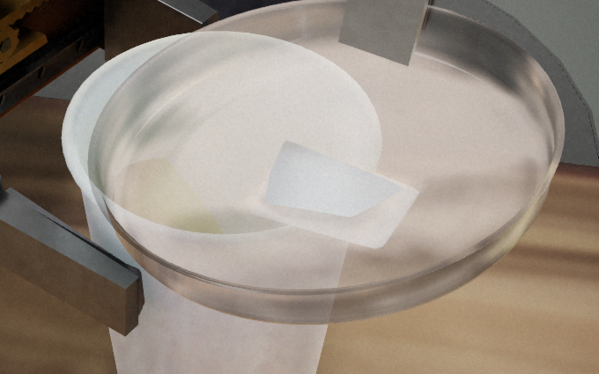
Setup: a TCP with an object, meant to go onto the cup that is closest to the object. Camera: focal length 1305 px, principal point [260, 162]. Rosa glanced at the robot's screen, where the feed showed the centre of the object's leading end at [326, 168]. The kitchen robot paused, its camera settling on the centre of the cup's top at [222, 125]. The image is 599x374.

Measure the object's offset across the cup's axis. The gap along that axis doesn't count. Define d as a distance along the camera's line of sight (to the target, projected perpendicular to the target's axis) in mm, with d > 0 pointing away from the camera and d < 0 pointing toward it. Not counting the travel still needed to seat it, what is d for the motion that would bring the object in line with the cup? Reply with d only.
27
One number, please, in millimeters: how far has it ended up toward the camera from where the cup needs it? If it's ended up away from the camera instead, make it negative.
+27 mm
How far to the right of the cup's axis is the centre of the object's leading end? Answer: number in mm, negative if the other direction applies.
22
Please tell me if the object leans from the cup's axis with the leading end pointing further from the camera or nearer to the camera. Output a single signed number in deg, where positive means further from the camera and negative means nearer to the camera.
-3
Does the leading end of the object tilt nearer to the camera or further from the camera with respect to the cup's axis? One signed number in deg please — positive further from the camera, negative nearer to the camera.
-3
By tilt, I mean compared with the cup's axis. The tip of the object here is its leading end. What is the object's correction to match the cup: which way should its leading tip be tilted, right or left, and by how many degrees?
Left, 9 degrees
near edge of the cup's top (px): [210, 241]
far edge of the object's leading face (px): [329, 44]
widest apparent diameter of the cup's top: 319 px
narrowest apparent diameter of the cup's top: 213 px
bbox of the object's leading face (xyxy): [112, 44, 548, 328]
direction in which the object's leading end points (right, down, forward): [0.12, 0.77, 0.63]
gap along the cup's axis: 14 mm
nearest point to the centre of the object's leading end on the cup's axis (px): [224, 75]
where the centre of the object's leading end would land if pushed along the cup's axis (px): [321, 218]
